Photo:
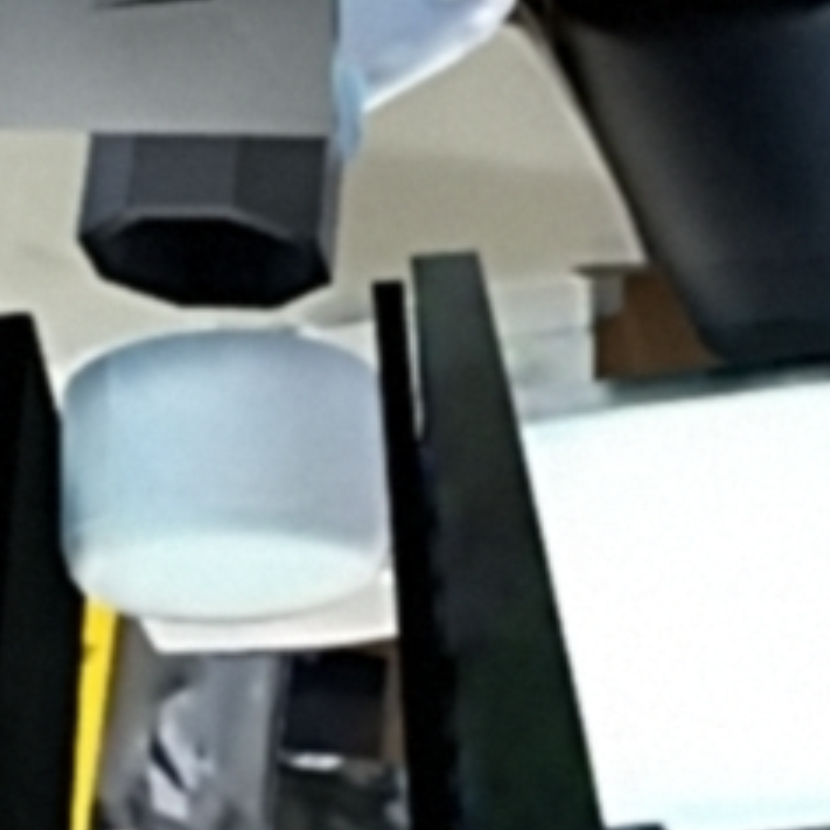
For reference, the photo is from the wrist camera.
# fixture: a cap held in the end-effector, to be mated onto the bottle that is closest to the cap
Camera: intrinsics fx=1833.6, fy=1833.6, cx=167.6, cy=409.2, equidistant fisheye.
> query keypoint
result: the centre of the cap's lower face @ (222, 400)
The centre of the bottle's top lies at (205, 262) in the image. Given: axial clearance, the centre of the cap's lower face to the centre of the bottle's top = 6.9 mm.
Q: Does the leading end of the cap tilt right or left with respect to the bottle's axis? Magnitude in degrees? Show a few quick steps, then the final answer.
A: Leading end at (222, 400)
10 mm back along its center line: (226, 539)
If it were straight, that would be at (207, 542)
The difference has a component of 18.2 px right
At about 15.2 px/mm, that's 18.2 / 15.2 = 1.2 mm
Its rear end leans asin(1.2 / 10) = 7° that way, so its leading end points left
Answer: left, 7 deg

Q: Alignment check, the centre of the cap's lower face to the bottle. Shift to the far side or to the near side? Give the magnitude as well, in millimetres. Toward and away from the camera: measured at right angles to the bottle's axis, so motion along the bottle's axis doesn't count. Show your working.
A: Leading end at (222, 400), bottle at (205, 262)
Gap along the axis ≈ 6.9 mm
Pushed straight on, it lands at (231, 306)
Its miss has a component of 41.0 px to the far side
Scale that way ≈ 5.84 px/mm
Offset = 41.0 / 5.84 = 7.0 mm
Answer: near side, 7.0 mm

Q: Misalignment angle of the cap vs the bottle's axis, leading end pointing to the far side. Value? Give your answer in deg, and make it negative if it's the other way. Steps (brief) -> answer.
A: Leading end at (222, 400)
10 mm back along its center line: (226, 539)
If it were straight, that would be at (207, 542)
The difference has a component of 3.2 px to the near side
At about 3.98 px/mm, that's 3.2 / 3.98 = 0.8 mm
Its rear end leans asin(0.8 / 10) = 5° that way, so its leading end points to the far side
Answer: 5
